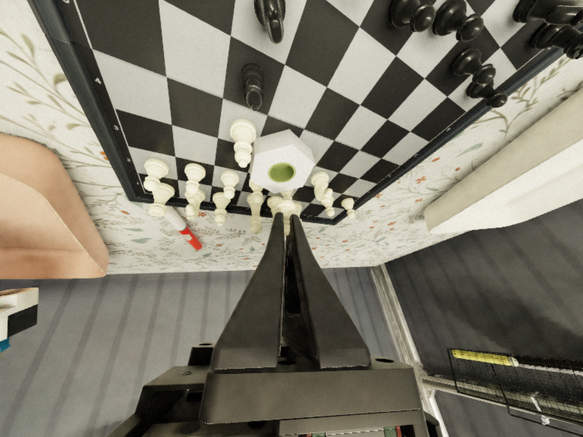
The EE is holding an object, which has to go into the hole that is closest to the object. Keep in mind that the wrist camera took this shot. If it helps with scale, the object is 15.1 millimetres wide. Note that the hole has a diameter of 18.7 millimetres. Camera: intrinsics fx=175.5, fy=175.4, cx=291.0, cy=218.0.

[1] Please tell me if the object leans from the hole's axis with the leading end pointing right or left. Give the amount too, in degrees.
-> Right, 6.0 deg

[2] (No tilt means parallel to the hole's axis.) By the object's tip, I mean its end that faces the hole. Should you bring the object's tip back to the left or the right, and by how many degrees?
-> The left, 6.0°

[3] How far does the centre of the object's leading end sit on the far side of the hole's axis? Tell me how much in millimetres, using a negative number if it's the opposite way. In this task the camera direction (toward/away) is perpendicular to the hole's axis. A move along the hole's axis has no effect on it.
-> 4.1

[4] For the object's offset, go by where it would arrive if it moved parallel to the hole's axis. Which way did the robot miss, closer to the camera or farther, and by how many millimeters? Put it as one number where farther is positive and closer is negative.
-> +4.1 mm

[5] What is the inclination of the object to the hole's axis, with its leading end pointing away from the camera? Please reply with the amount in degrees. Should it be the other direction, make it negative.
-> 8.1

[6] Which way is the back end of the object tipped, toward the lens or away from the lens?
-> Toward the lens
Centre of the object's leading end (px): (285, 206)
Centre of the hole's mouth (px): (282, 173)
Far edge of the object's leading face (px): (286, 213)
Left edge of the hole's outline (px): (270, 174)
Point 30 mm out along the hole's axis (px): (286, 204)
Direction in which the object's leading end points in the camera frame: [-0.01, -0.80, 0.60]
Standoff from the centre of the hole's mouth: 29.0 mm
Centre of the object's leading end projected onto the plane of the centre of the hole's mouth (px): (281, 177)
